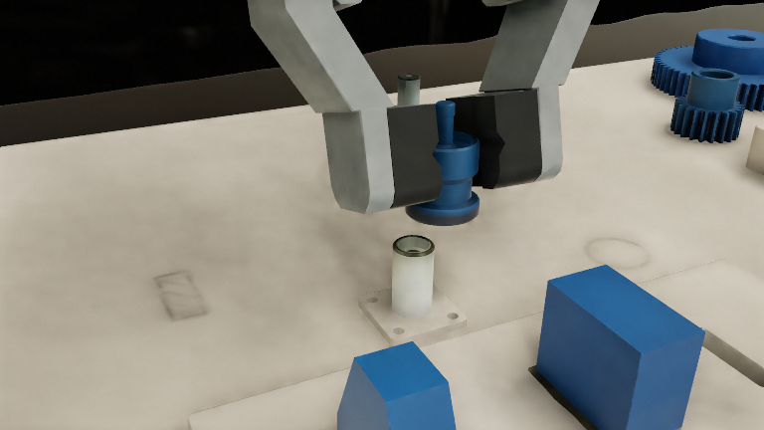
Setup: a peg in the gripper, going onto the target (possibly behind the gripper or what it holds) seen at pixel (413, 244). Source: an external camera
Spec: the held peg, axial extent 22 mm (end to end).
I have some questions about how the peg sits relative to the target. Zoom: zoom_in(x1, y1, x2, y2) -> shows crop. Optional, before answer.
zoom_in(330, 50, 580, 300)
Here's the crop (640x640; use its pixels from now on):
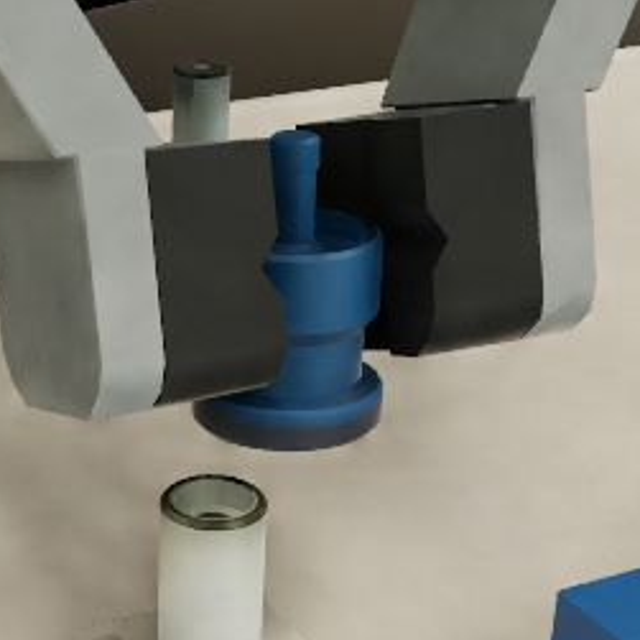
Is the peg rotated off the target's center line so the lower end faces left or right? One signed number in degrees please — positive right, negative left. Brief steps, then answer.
Lower end at (286, 416)
20 mm back along its center line: (292, 162)
If it were straight, that would be at (298, 167)
The difference has a component of 6.0 px left
At about 13.87 px/mm, that's 6.0 / 13.87 = 0.4 mm
Its tail end leans asin(0.4 / 20) = 1° that way, so its lower end points right
Answer: 1
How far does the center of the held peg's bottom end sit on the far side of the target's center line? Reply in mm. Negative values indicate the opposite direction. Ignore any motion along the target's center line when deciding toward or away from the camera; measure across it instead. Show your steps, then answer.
Lower end at (286, 416), target at (213, 498)
Gap along the axis ≈ 6.5 mm
Pushed straight on, it lands at (282, 491)
Its miss has a component of 9.4 px to the far side
Scale that way ≈ 6.14 px/mm
Offset = 9.4 / 6.14 = 1.5 mm
Answer: 1.5
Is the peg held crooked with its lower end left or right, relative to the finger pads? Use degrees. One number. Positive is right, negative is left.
0
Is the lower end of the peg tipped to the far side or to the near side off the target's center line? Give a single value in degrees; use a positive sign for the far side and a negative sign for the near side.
-4
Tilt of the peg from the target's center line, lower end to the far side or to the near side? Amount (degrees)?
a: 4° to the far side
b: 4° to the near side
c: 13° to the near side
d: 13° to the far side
b
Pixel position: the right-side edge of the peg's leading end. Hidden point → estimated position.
(381, 418)
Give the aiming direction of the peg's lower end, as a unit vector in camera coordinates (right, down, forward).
[0.01, 0.92, 0.38]
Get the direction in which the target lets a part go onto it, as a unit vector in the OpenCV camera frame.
[-0.01, 0.89, 0.45]
